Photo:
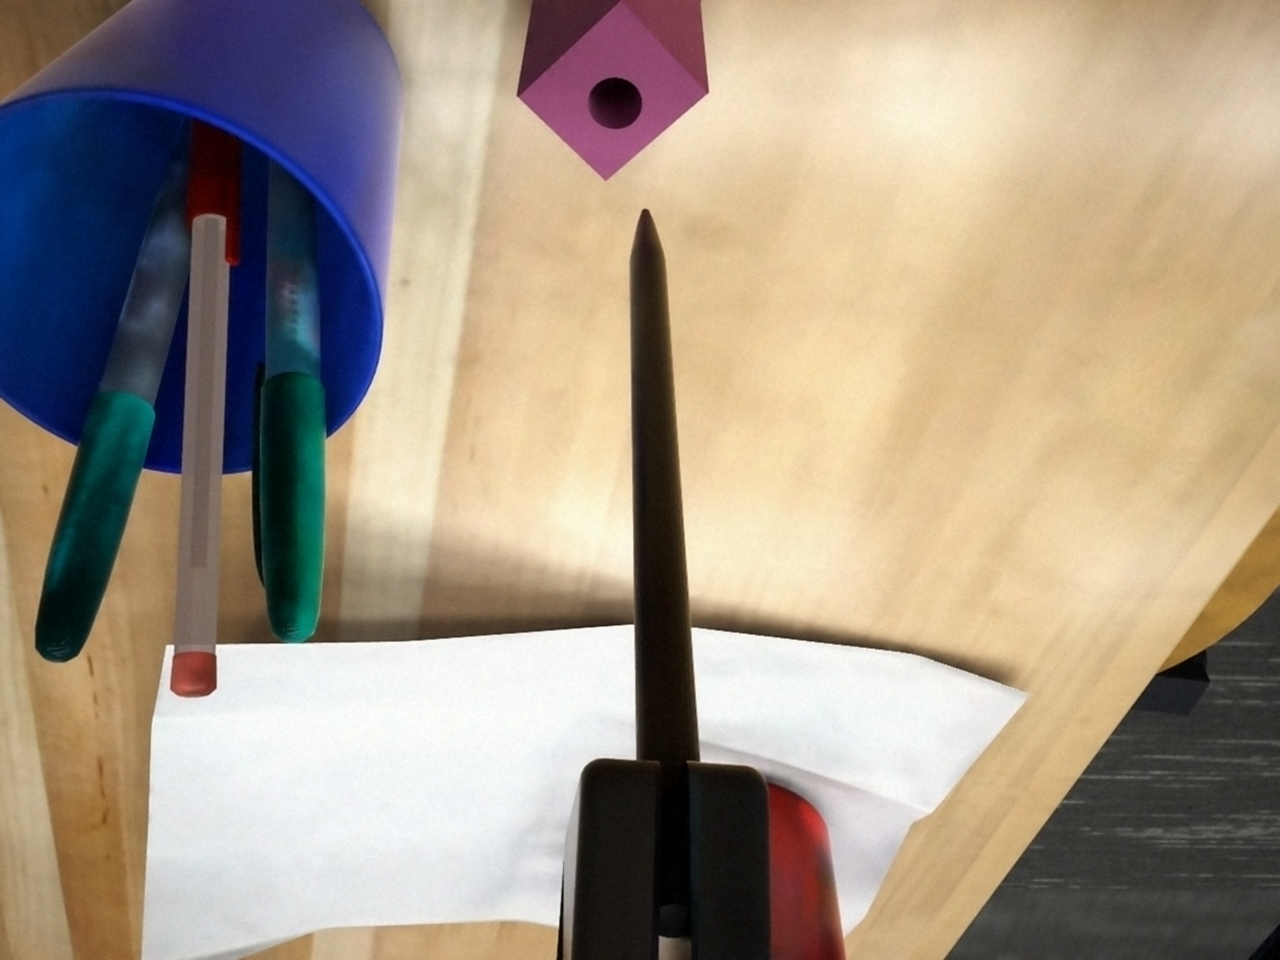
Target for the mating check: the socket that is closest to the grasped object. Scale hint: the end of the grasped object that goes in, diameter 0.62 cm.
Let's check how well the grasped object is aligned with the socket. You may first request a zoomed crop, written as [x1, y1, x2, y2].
[490, 40, 800, 350]
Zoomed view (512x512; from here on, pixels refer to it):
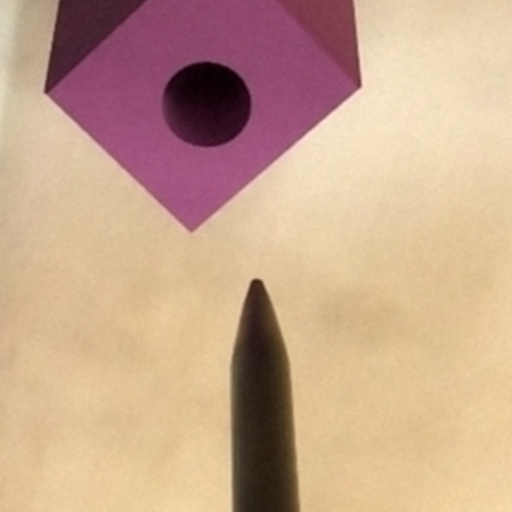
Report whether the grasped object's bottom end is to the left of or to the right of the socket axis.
Right
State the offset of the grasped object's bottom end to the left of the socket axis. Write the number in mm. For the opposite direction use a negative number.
-6
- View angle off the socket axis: 24.7°
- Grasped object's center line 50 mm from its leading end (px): [266, 504]
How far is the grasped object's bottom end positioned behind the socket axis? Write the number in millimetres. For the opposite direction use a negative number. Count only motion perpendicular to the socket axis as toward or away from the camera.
9
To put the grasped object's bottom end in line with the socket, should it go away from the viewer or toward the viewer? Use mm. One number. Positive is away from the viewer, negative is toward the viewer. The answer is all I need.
-9
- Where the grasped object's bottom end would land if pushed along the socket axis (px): [256, 177]
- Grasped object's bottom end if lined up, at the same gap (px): [203, 209]
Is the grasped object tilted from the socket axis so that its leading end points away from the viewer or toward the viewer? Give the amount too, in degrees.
Away, 6.6°
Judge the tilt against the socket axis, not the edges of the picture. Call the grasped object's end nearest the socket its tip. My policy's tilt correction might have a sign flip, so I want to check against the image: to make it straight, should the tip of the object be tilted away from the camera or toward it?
The tip should be tilted toward the camera.
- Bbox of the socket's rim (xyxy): [161, 61, 251, 147]
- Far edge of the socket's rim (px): [206, 147]
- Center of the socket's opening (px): [206, 105]
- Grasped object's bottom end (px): [256, 285]
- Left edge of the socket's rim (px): [161, 104]
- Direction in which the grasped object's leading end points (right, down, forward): [-0.01, -0.57, 0.82]
